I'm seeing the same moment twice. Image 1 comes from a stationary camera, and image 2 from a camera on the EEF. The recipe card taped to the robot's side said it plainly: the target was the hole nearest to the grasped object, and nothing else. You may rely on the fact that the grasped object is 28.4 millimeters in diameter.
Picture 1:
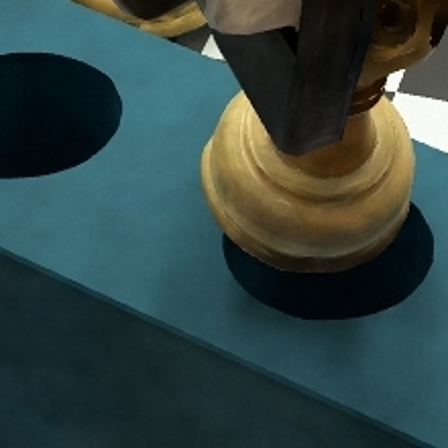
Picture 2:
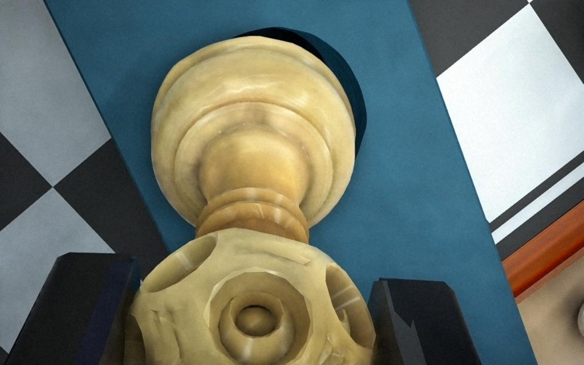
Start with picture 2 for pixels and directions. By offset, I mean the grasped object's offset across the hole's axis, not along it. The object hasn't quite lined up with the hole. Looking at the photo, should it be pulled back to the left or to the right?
It should be pulled back to the right.

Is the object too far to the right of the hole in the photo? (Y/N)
N

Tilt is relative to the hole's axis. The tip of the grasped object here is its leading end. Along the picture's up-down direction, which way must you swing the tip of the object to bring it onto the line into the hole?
Downward

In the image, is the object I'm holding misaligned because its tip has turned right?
Yes
